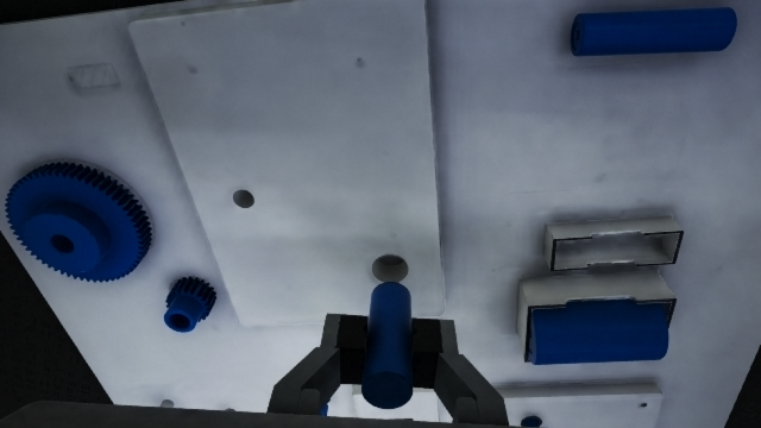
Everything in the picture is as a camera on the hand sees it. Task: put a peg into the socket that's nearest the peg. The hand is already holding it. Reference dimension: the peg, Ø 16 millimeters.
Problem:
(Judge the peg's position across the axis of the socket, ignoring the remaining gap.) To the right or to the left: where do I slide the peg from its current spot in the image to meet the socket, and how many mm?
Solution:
To the left, 1.0 mm

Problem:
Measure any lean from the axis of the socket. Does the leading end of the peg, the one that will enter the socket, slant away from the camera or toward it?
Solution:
away

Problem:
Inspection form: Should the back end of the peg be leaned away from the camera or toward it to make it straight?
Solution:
The back end should be leaned 6° away from the camera.

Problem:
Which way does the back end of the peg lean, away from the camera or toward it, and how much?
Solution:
Toward the camera, 6 degrees.

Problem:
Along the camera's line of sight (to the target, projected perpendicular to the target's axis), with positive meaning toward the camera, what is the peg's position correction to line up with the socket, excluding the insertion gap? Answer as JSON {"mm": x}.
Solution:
{"mm": -9.9}

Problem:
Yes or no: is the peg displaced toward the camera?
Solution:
Yes
